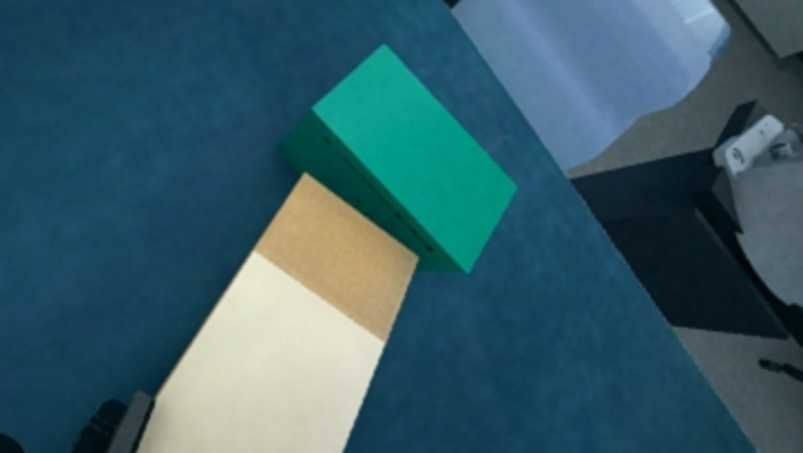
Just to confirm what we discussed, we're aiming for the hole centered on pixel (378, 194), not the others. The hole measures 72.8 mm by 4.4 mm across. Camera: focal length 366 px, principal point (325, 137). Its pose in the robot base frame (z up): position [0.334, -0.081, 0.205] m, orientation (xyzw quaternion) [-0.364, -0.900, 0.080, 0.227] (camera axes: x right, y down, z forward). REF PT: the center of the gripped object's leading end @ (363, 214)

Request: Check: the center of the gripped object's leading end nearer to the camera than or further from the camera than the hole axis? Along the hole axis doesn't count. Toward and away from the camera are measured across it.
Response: Further
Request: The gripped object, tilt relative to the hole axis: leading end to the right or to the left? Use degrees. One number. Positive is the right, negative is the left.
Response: -10
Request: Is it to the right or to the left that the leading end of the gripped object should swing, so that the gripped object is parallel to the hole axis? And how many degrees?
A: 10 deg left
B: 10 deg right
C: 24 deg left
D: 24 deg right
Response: B
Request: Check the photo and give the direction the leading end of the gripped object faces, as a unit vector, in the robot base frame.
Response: [-0.98, -0.16, -0.07]
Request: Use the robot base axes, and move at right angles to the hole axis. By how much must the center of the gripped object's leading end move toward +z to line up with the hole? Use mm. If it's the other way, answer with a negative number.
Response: 11.2
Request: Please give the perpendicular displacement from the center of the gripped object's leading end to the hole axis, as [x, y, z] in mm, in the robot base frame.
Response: [0.0, -3.4, 11.2]
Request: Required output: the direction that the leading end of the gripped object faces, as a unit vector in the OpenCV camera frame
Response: [0.49, -0.70, 0.52]
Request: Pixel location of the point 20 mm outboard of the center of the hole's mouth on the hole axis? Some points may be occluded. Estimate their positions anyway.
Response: (352, 226)
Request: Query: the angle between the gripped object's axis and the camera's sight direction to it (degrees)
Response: 66 deg
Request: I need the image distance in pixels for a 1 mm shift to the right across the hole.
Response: 2.2
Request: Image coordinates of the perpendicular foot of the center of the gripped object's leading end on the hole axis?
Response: (368, 206)
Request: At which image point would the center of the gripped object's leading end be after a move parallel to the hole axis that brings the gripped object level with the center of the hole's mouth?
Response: (372, 203)
